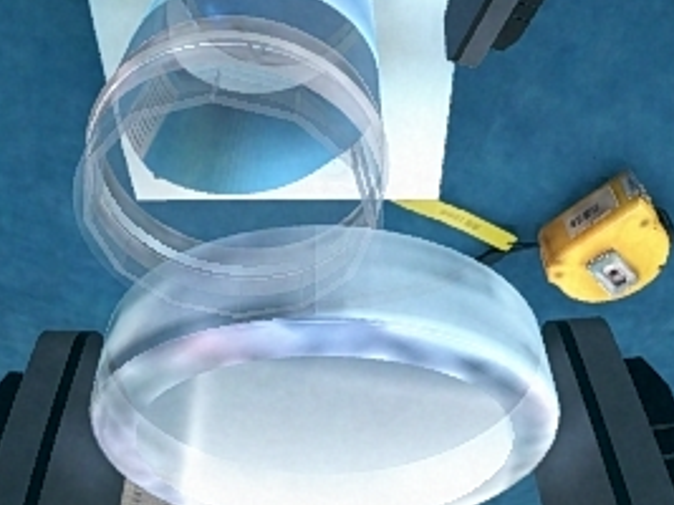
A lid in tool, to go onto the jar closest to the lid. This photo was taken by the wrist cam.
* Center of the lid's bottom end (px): (323, 384)
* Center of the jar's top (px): (226, 226)
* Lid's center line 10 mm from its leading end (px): (324, 454)
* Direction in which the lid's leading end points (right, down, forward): [-0.05, -0.68, 0.73]
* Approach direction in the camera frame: [-0.04, -0.68, 0.73]
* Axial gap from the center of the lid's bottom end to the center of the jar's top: 31 mm
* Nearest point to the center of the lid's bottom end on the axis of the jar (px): (200, 391)
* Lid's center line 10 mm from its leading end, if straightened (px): (323, 455)
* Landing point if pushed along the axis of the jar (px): (325, 216)

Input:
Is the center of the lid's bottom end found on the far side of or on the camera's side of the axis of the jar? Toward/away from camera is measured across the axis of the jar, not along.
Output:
Camera's side

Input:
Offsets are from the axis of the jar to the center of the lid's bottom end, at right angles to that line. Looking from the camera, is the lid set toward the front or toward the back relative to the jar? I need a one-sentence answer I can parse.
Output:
It is set toward the front.
